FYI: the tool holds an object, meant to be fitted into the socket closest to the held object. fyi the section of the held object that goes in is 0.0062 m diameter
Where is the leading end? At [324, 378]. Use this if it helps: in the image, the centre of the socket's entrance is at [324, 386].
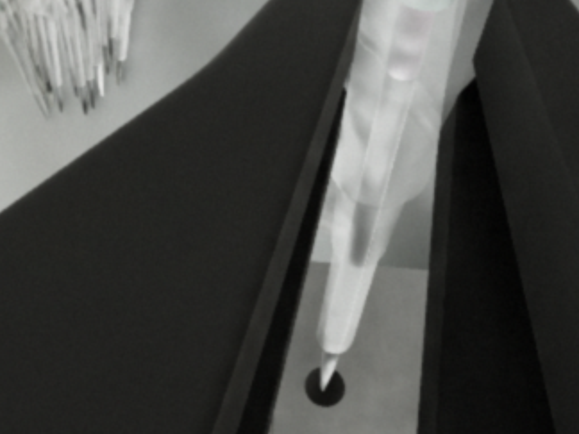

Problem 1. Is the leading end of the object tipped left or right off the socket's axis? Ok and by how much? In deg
1° right

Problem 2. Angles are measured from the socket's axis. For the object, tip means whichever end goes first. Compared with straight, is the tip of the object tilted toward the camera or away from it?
The tip is tilted 11° away from the camera.

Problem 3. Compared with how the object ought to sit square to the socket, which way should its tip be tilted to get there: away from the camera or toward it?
Toward it

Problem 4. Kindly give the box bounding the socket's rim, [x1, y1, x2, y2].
[304, 366, 345, 407]

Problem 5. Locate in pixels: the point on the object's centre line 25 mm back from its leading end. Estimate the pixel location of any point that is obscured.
[341, 309]

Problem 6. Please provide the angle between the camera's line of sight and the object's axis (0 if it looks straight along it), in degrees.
22

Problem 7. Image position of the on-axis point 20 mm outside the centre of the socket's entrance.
[346, 313]

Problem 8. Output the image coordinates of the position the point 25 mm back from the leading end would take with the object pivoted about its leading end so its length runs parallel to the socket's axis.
[351, 282]

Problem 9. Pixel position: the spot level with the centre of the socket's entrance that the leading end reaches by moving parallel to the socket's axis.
[322, 386]
